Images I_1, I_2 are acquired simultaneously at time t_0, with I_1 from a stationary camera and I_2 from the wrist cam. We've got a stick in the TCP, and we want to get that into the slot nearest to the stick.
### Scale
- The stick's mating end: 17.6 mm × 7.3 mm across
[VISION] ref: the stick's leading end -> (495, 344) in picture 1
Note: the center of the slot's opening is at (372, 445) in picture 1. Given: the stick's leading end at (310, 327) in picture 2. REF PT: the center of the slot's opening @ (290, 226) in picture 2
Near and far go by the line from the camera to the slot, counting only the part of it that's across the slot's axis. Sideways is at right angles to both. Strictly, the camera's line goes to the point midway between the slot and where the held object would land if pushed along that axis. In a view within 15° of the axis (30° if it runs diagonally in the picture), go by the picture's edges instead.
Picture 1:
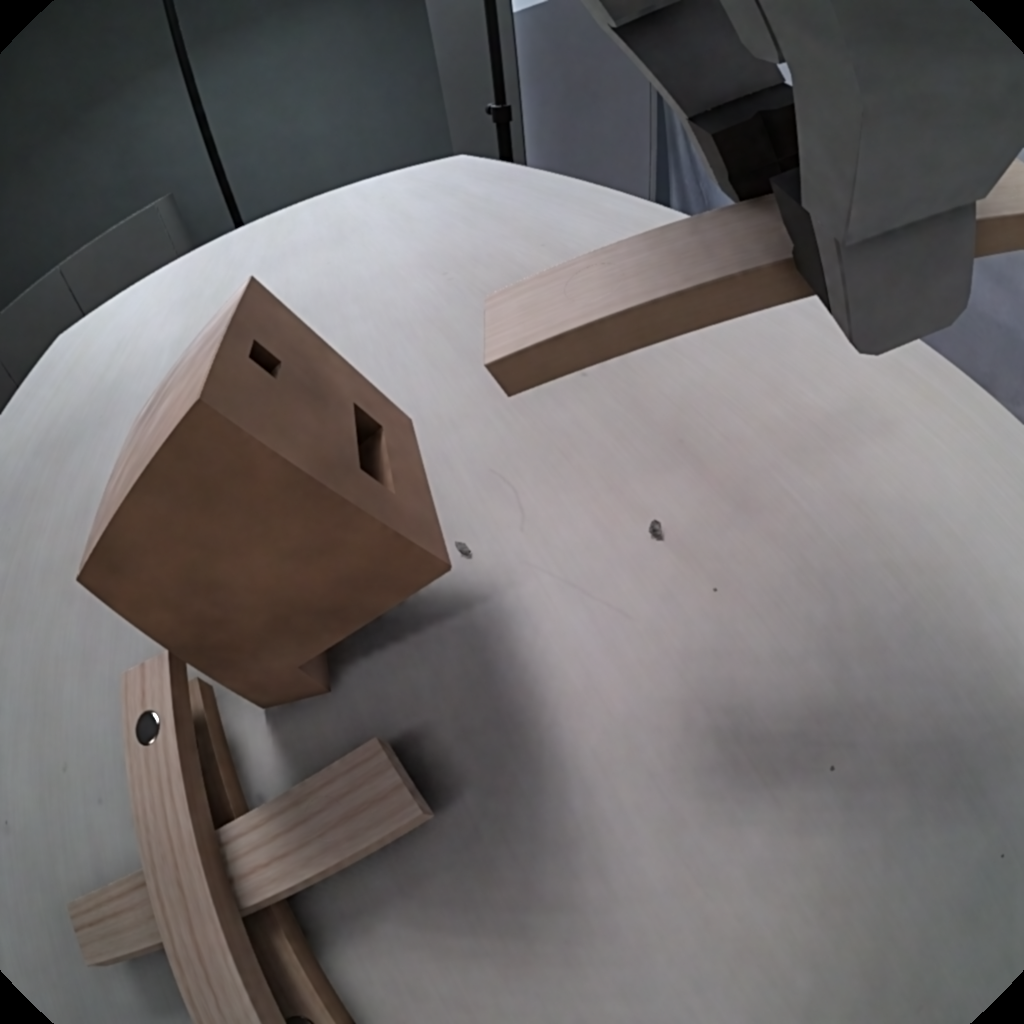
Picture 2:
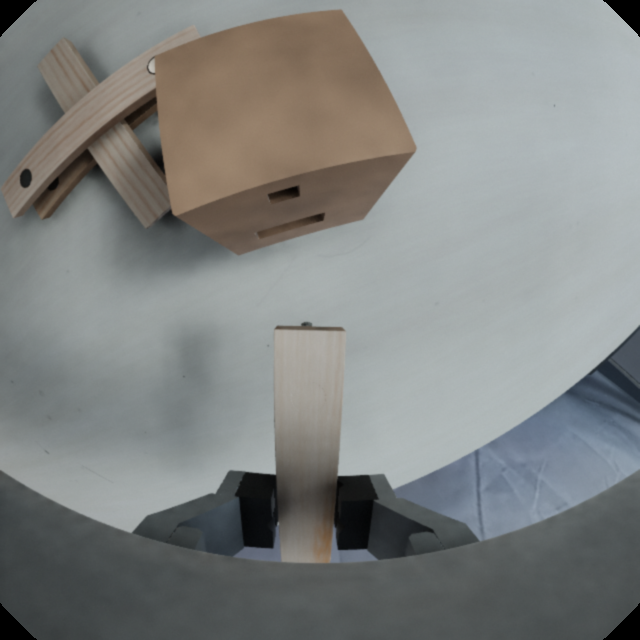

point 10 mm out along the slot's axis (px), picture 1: (417, 410)
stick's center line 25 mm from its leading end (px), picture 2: (307, 419)
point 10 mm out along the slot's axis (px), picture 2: (300, 261)
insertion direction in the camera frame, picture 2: [-0.28, -0.95, -0.09]
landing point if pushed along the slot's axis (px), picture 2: (279, 226)
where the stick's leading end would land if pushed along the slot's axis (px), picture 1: (361, 445)
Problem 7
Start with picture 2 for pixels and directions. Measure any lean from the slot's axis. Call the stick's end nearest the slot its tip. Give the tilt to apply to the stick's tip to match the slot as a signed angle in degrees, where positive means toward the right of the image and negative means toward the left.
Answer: -18°
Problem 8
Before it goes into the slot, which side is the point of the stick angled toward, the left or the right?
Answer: It's angled toward the right.
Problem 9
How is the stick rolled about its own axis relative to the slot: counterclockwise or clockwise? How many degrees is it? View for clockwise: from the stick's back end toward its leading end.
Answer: 0°
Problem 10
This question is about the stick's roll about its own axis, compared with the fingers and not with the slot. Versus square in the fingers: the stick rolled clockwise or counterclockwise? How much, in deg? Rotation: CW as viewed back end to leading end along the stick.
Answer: 1° clockwise
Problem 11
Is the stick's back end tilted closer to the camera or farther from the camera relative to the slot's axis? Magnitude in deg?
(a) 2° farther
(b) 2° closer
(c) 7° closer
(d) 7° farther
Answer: a
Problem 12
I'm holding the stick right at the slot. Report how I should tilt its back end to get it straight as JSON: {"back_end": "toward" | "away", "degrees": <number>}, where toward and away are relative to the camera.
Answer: {"back_end": "toward", "degrees": 2}
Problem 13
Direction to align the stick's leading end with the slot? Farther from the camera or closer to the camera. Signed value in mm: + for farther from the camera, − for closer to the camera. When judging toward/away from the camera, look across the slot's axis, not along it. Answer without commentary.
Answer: 3
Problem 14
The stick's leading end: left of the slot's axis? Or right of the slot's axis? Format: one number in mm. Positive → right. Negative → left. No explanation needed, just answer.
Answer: -3
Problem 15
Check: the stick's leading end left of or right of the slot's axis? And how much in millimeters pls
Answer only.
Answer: 3 mm left
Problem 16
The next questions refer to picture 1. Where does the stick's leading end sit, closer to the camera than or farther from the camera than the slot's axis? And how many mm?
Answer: 4 mm closer
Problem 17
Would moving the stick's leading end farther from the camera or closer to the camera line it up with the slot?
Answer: farther
